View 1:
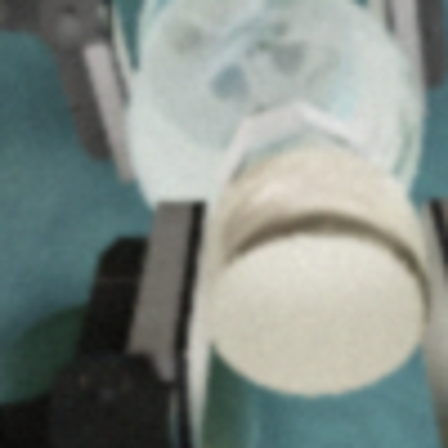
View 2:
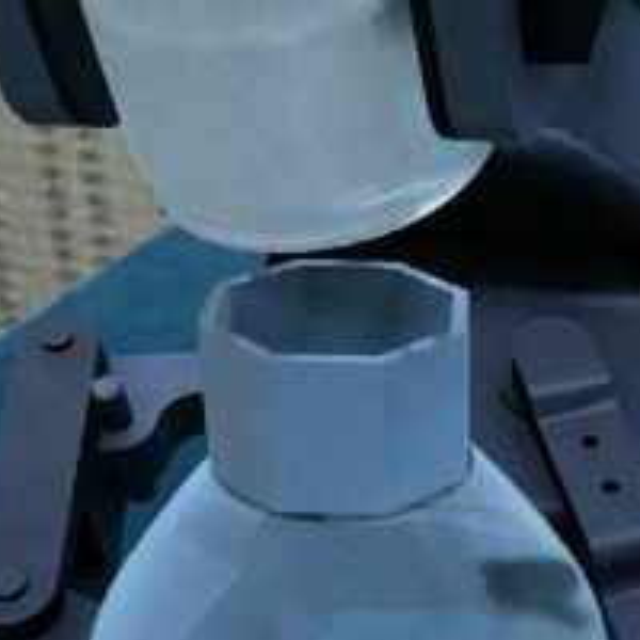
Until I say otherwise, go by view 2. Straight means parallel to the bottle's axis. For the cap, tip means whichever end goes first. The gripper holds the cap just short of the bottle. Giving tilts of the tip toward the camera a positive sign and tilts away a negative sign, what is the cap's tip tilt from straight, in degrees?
-15°

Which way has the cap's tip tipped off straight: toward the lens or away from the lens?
Away from the lens, by 15°.

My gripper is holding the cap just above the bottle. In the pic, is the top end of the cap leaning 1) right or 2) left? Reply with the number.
2

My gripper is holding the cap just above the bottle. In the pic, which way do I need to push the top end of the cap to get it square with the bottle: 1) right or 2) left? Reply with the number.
1
